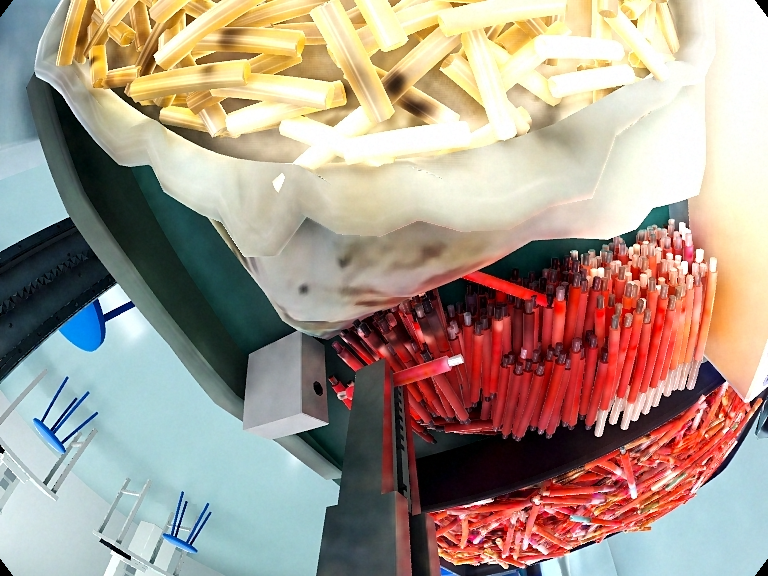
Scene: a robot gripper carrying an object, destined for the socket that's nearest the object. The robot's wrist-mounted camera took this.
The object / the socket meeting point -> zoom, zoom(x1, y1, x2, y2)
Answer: zoom(290, 340, 390, 440)
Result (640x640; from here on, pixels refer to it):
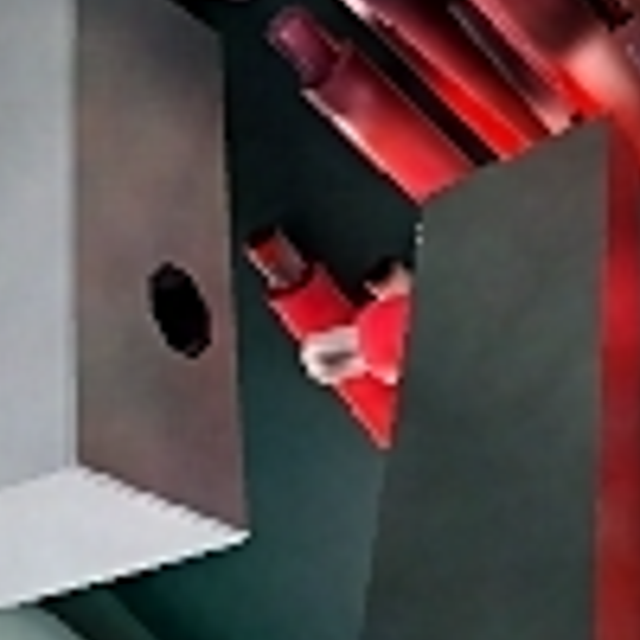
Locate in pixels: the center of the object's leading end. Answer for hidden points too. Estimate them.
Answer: (314,360)
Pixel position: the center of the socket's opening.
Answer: (180,310)
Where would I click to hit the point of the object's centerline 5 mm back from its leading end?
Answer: (378,343)
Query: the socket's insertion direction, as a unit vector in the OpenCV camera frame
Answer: [-0.87, 0.42, 0.27]
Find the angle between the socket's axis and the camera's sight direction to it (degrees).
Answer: 57°
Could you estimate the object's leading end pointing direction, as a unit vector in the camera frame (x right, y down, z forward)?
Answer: [-0.85, 0.38, 0.37]
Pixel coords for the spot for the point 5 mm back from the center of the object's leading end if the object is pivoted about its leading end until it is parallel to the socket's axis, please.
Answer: (380,337)
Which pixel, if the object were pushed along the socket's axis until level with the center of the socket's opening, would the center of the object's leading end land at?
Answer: (173,408)
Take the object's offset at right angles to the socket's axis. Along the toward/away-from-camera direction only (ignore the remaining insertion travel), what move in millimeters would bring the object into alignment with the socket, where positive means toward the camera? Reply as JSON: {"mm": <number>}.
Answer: {"mm": -4.9}
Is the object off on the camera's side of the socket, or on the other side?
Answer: the camera's side
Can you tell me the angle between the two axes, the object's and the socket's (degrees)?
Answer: 6°
